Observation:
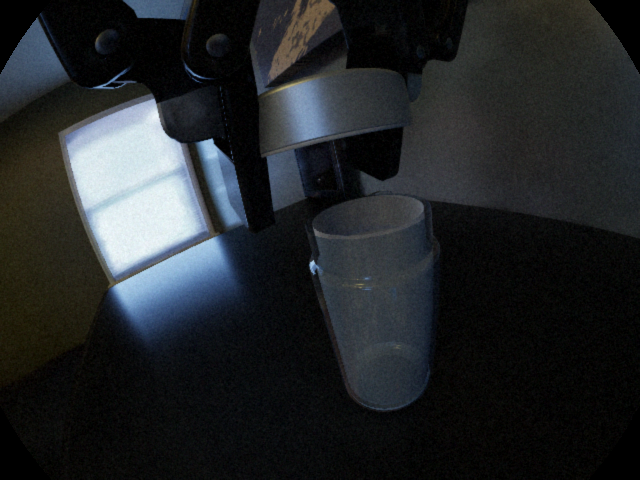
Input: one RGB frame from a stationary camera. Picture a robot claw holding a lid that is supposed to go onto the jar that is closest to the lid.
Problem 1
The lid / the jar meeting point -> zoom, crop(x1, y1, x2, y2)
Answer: crop(180, 90, 540, 450)
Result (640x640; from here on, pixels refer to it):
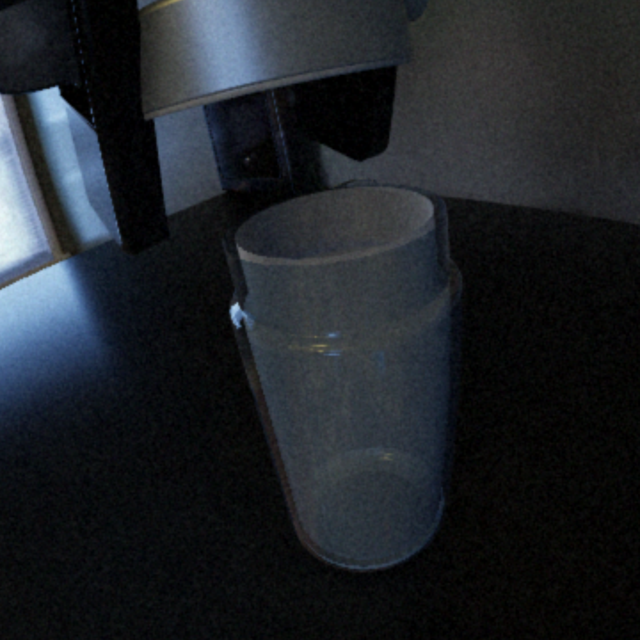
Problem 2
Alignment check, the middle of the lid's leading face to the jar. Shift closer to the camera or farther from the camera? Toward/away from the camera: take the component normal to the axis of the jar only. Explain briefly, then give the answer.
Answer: Leading end at (268, 87), jar at (342, 274)
Gap along the axis ≈ 34.8 mm
Pushed straight on, it lands at (311, 292)
Its miss has a component of 11.9 px closer to the camera
Scale that way ≈ 2.52 px/mm
Offset = 11.9 / 2.52 = 4.7 mm
So: Farther
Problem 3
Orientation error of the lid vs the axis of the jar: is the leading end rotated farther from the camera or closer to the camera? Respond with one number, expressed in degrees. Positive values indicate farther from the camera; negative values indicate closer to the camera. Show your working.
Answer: Leading end at (268, 87)
10 mm back along its center line: (253, 25)
If it were straight, that would be at (253, 24)
The difference has a component of 0.0 px closer to the camera
At about 0.96 px/mm, that's 0.0 / 0.96 = 0.0 mm
Its upper end leans asin(0.0 / 10) = 0° that way
So: 0
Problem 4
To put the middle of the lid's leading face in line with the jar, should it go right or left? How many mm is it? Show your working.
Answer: Leading end at (268, 87), jar at (342, 274)
Gap along the axis ≈ 34.8 mm
Pushed straight on, it lands at (311, 292)
Its miss has a component of 33.9 px left
Scale that way ≈ 5.61 px/mm
Offset = 33.9 / 5.61 = 6.0 mm
So: Right, 6.0 mm
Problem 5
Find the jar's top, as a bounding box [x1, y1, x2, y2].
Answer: [231, 231, 457, 340]
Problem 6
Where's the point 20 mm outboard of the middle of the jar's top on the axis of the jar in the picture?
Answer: (324, 167)
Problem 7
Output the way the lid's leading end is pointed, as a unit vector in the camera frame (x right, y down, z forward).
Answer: [0.23, 0.89, 0.38]
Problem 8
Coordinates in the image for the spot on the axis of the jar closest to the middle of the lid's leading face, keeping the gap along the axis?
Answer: (306, 80)
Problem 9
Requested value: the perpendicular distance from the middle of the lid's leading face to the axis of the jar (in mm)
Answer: 7.7 mm
